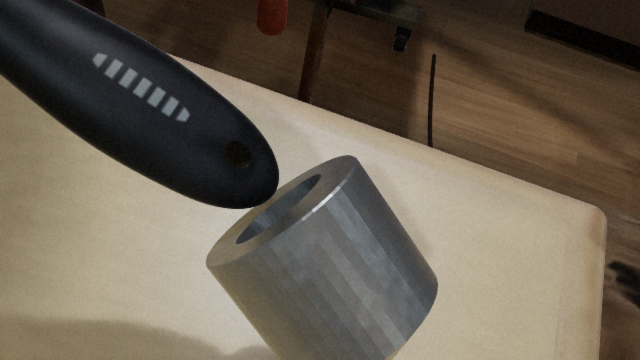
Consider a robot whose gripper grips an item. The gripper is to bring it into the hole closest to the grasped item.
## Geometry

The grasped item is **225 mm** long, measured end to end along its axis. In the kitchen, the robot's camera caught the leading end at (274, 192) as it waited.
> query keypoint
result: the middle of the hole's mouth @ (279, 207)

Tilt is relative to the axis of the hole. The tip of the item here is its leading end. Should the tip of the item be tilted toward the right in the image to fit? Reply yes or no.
no
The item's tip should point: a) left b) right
a
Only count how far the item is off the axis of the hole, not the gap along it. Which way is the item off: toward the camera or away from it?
Away from the camera, 9.3 mm.
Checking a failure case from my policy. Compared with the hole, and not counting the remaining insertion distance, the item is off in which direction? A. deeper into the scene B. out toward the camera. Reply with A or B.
A
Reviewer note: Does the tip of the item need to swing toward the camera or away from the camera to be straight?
The tip needs to swing 2° toward the camera.
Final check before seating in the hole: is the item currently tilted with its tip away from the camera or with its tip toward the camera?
It is tilted with its tip 2° away from the camera.
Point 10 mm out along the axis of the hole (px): (256, 175)
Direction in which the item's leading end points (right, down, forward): [0.81, 0.54, 0.25]
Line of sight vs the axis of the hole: 78°
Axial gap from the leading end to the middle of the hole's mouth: 2.1 mm
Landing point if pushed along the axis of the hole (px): (279, 198)
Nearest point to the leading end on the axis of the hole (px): (274, 200)
